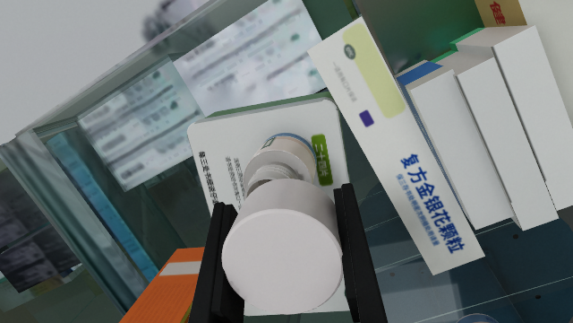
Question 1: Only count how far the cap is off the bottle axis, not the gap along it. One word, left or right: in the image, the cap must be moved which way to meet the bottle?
left
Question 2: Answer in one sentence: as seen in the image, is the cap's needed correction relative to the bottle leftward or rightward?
Its needed correction is leftward.
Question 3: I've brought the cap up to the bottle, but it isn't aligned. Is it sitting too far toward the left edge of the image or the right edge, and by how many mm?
The right edge, 12.8 mm
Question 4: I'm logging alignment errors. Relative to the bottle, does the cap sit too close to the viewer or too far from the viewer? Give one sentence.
It sits too close to the viewer.
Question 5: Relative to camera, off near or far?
Near
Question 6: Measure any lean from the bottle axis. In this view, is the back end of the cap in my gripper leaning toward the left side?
No
